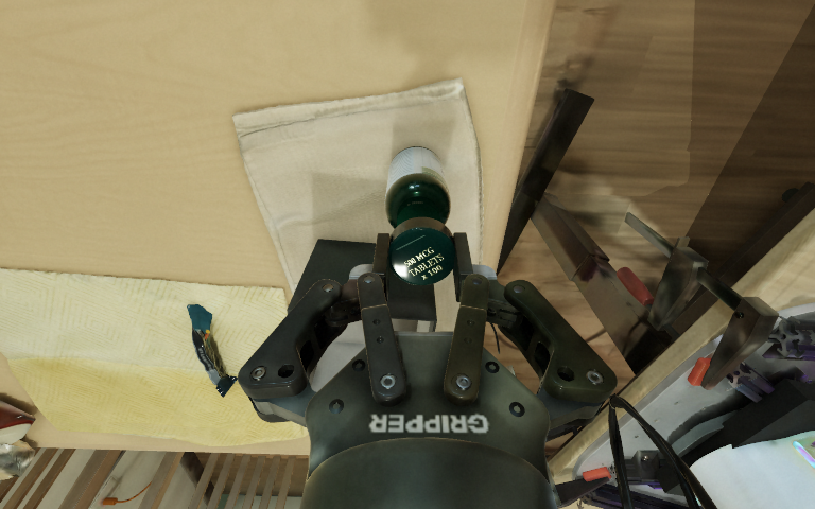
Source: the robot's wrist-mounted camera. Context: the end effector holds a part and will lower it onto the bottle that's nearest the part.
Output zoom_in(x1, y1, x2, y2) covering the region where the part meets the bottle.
zoom_in(340, 170, 490, 320)
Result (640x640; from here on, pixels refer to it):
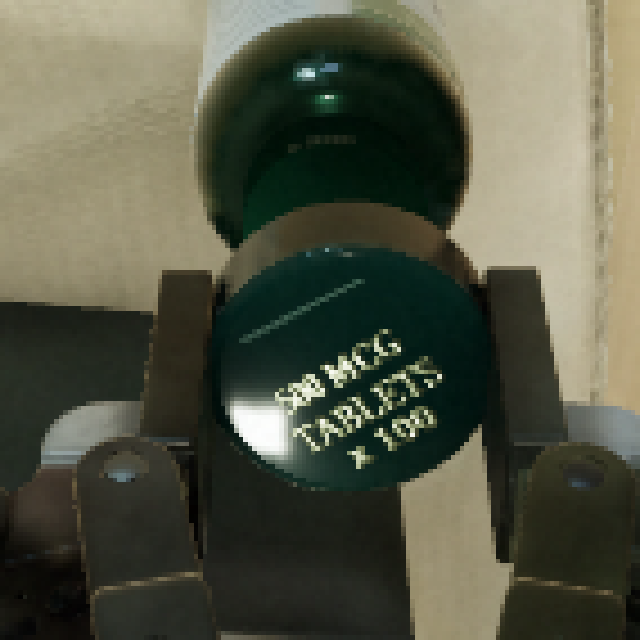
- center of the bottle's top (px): x=335, y=228
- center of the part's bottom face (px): x=347, y=325
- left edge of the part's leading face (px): x=207, y=332
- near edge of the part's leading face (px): x=341, y=199
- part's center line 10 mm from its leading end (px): x=349, y=363
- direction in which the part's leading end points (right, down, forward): [0.01, -0.54, 0.84]
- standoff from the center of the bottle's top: 35.0 mm
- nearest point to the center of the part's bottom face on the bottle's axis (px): x=340, y=343
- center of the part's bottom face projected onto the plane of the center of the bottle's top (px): x=341, y=212

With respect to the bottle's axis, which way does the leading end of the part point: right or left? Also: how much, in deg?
0°

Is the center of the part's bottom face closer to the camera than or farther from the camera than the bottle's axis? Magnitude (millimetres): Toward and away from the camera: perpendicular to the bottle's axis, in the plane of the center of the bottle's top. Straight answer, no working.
closer, 2.8 mm
